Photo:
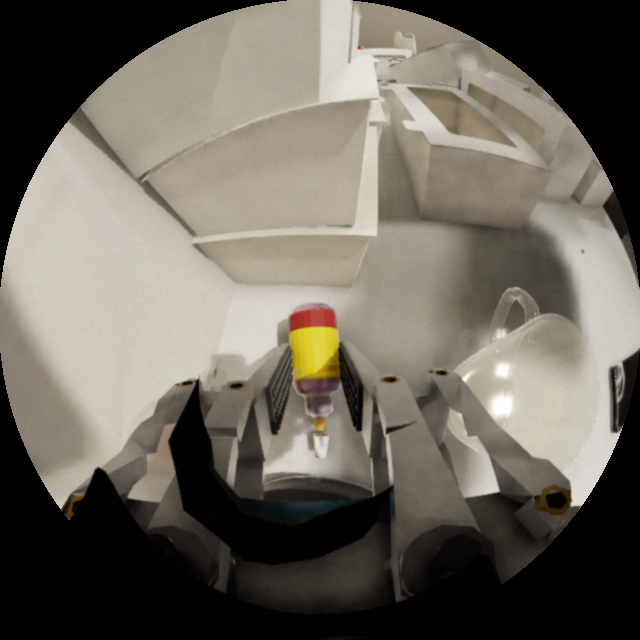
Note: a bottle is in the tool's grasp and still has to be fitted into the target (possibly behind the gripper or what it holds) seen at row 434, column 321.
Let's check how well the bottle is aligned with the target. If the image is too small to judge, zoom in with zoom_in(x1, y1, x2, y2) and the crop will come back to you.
zoom_in(260, 360, 360, 460)
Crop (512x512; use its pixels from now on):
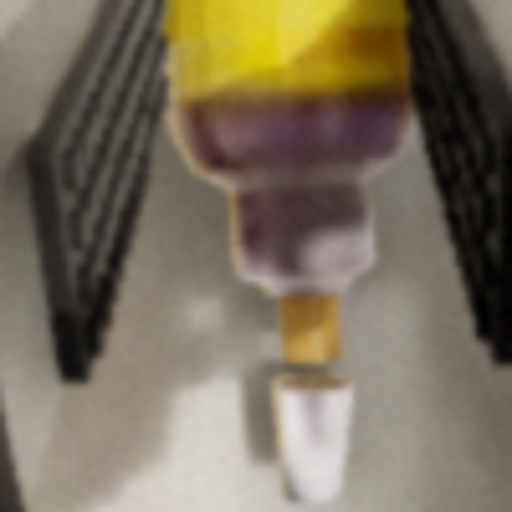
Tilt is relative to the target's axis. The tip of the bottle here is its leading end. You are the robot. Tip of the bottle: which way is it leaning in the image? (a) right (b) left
a
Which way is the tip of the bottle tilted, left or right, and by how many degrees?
Right, 5 degrees
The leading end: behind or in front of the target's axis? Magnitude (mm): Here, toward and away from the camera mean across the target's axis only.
Unclear from this view: probably between 10 mm in front and 2 mm behind. A closer look or another angle would help.
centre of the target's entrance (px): (312, 382)
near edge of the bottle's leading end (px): (312, 363)
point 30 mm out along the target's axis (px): (315, 163)
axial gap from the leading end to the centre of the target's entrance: 5 mm
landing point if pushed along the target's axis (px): (312, 398)
